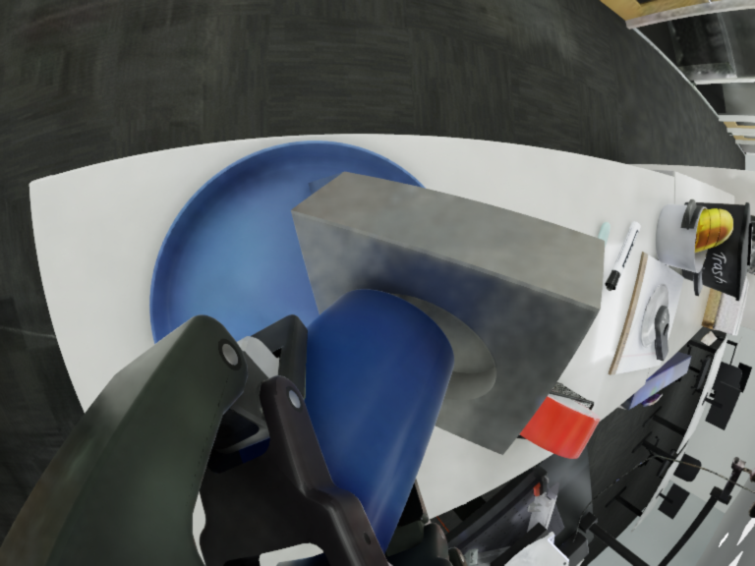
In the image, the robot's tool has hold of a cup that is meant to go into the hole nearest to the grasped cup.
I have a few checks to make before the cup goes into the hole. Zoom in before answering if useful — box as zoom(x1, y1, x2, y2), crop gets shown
zoom(210, 180, 570, 540)
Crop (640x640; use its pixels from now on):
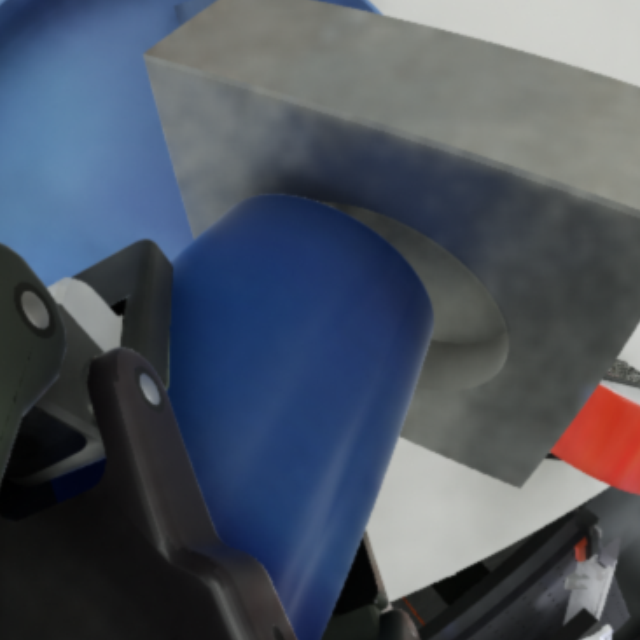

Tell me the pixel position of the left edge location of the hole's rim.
(262,233)

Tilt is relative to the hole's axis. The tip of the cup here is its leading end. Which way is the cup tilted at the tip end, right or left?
Left

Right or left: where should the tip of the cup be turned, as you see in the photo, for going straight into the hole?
right

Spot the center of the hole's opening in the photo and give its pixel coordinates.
(376,308)

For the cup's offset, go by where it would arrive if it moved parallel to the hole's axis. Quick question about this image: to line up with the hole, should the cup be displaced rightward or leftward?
It should be displaced rightward.

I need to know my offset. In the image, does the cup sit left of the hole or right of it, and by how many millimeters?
Left of it, 13.9 mm

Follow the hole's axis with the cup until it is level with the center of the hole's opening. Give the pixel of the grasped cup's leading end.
(328,276)

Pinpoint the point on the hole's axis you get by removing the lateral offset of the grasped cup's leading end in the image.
(371,315)

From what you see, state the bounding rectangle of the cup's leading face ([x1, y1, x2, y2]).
[223, 191, 435, 359]

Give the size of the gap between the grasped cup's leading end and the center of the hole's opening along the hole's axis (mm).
2.5

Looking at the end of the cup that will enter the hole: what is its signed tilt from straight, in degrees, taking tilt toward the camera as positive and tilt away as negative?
-2°

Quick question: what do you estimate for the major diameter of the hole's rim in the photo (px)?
275

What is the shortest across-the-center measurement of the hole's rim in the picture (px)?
146

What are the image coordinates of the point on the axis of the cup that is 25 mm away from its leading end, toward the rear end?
(270,364)

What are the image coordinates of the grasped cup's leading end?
(323,283)
